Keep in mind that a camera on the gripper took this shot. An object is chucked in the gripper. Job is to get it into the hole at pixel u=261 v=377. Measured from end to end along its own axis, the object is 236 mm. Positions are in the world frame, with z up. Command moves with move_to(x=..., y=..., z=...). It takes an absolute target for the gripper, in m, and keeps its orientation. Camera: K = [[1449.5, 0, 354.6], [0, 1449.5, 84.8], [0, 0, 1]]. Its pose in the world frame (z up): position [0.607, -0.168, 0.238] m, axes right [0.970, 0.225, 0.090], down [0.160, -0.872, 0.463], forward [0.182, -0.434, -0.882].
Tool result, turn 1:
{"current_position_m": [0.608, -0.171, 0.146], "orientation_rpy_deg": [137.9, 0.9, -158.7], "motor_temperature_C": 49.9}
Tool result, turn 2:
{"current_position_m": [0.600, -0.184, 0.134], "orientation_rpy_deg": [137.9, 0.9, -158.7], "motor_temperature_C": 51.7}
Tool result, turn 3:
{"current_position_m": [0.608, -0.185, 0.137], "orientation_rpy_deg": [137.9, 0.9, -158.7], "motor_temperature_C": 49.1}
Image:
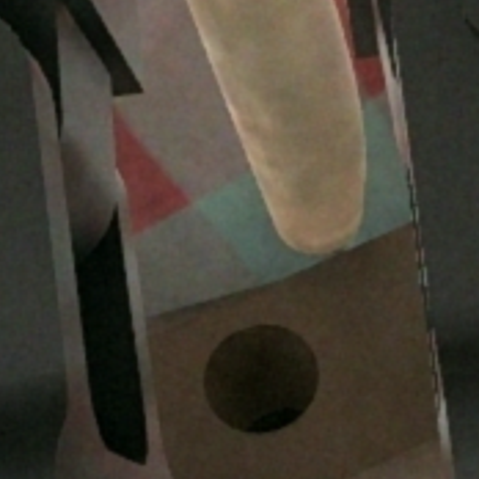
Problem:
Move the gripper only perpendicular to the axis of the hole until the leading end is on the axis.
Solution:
move_to(x=0.600, y=-0.197, z=0.153)
